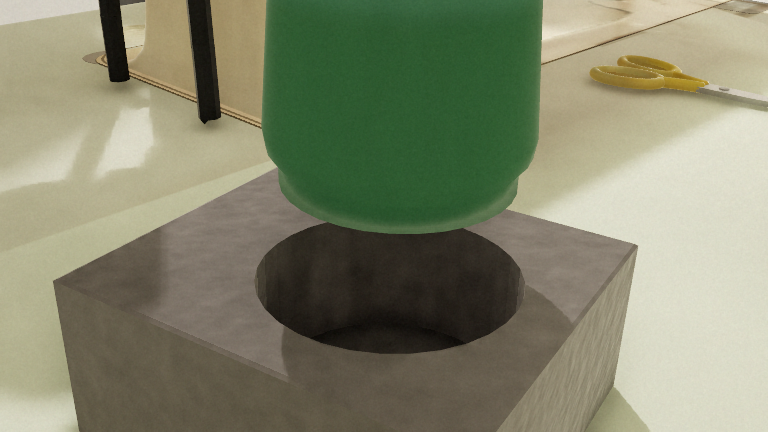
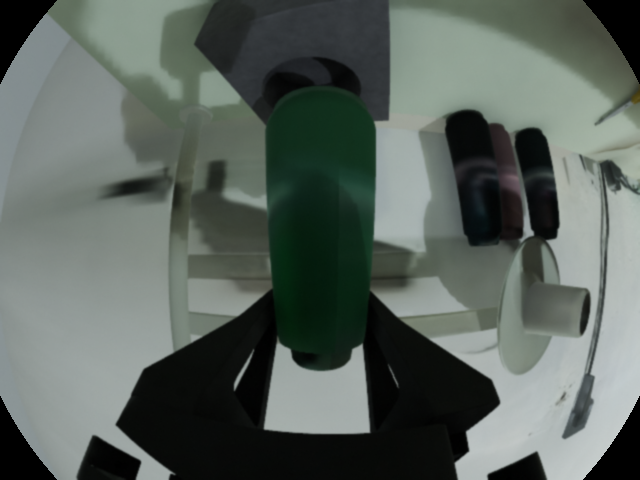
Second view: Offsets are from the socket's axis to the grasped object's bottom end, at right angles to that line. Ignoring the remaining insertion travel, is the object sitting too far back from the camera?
No.

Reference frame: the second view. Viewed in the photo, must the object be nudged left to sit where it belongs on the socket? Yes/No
Yes

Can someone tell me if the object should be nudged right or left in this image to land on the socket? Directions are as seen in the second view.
It should be nudged left.
